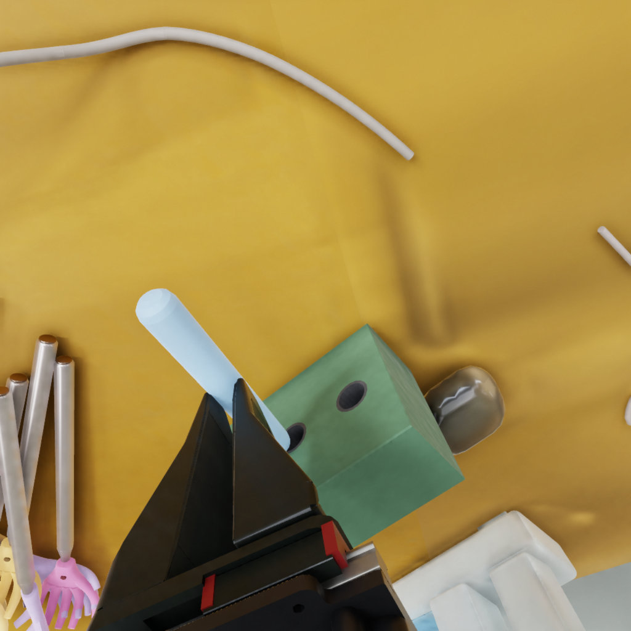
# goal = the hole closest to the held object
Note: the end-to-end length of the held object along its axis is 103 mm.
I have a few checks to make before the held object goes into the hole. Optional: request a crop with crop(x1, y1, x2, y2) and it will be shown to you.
crop(230, 400, 330, 500)
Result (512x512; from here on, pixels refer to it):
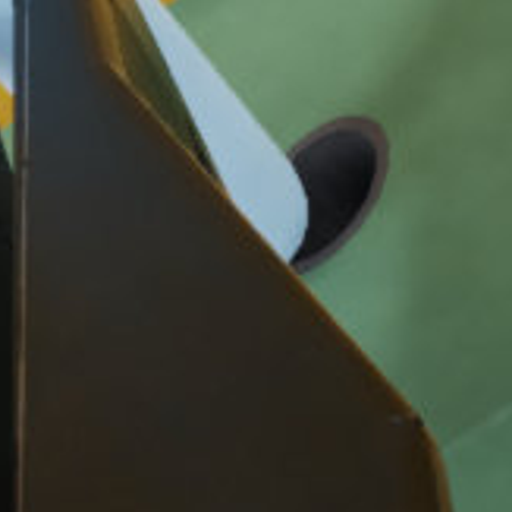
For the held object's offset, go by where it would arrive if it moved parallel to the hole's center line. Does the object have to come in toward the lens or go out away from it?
out
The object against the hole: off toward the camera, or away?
toward the camera
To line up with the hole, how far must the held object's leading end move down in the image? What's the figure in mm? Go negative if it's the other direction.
-6.3
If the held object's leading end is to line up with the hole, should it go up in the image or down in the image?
Up
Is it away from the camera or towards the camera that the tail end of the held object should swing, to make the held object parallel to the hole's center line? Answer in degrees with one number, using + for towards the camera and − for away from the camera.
-21
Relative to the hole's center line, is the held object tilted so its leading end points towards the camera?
No
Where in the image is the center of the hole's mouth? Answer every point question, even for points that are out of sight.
[316, 195]
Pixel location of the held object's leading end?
[248, 231]
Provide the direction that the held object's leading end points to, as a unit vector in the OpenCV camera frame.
[0.33, 0.63, 0.71]
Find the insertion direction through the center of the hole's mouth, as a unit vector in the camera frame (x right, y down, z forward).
[0.63, 0.63, 0.45]
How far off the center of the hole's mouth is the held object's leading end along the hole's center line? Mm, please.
5.4 mm
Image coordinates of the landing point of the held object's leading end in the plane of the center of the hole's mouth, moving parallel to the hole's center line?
[287, 262]
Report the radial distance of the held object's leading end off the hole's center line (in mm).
6.8 mm
